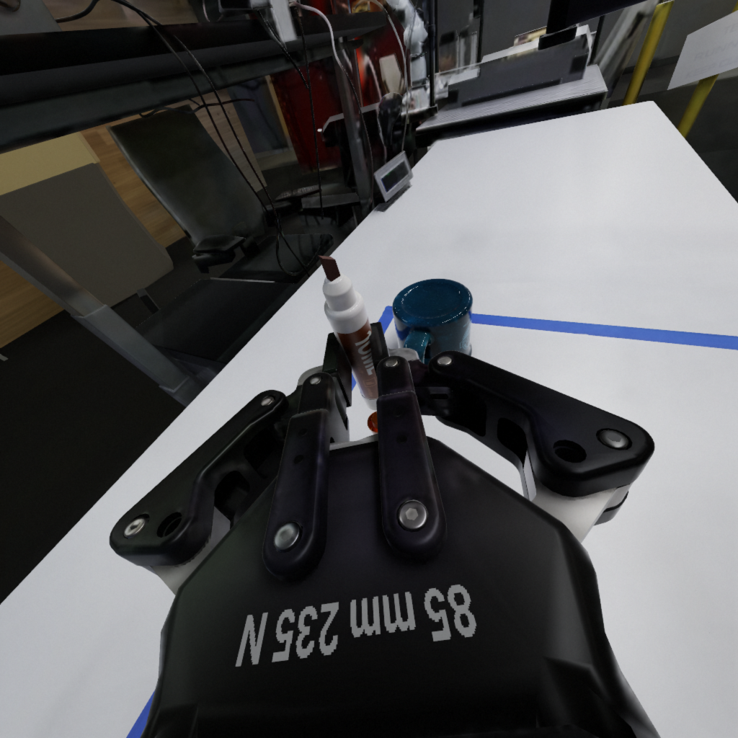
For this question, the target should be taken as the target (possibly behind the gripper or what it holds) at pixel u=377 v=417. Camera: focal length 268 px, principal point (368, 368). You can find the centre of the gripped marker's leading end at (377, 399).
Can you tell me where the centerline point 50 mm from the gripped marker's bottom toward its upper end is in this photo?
(362, 358)
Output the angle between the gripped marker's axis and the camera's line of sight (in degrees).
28 degrees
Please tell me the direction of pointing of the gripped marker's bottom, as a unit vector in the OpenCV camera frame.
[0.19, 0.54, 0.82]
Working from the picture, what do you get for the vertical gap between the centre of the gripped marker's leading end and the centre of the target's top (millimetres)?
18.7 mm
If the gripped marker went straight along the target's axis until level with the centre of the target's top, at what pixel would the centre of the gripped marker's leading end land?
(382, 413)
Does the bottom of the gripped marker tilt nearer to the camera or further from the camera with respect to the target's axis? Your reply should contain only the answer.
further
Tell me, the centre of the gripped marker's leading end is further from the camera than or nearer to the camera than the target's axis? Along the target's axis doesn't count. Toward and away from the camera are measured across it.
further
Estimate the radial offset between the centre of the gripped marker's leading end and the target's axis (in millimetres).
4.7 mm
